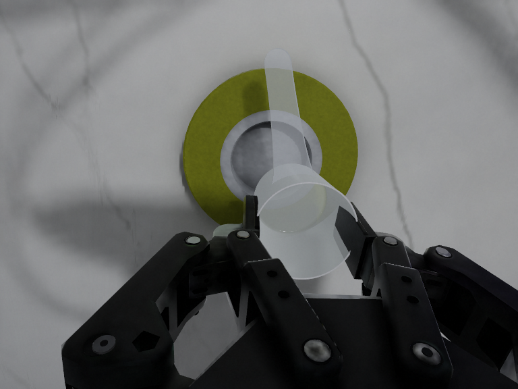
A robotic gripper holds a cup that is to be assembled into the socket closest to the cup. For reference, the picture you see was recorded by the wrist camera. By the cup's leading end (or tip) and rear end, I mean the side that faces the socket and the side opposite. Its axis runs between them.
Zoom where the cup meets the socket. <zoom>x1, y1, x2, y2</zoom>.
<zoom>210, 40, 470, 300</zoom>
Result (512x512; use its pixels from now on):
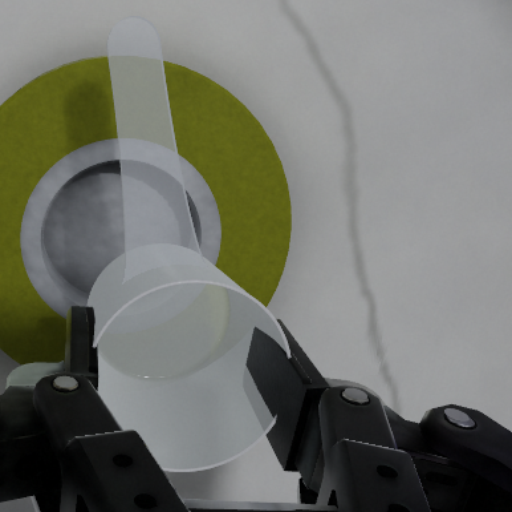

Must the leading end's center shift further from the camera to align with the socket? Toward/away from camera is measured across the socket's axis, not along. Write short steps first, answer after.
Leading end at (157, 313), socket at (121, 241)
Gap along the axis ≈ 12.0 mm
Pushed straight in, it lands at (152, 299)
Its miss has a component of 64.6 px further from the camera
Scale that way ≈ 3.05 px/mm
Offset = 64.6 / 3.05 = 21.2 mm
=> No

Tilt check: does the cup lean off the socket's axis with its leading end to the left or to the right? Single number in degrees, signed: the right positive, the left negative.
-2

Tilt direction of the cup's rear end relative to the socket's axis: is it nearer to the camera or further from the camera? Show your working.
If it were straight, the cup would be seen about 24° from end-on
It's seen about 20° from end-on
Its rear end leans 24 - 20 = 4° nearer to the camera, so its leading end points further from the camera
=> Nearer

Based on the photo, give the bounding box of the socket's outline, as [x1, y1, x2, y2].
[40, 159, 201, 315]

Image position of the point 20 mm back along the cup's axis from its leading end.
(168, 337)

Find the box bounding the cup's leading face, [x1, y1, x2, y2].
[86, 242, 229, 379]

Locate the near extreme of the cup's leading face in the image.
(135, 246)

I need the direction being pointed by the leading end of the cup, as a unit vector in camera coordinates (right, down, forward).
[-0.05, -0.30, 0.95]

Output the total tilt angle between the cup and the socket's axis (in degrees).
4°
